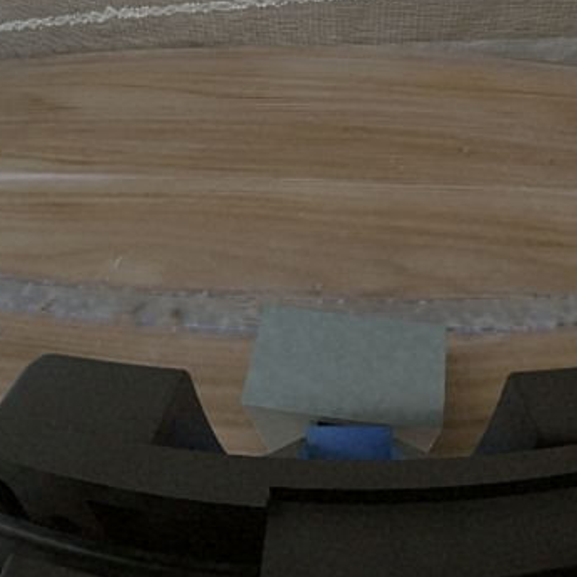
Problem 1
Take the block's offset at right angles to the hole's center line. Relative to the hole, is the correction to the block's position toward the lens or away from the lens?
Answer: Away from the lens

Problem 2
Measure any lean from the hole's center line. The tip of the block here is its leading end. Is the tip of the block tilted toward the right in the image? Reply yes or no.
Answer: no

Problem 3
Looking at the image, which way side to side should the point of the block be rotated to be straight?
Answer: Right
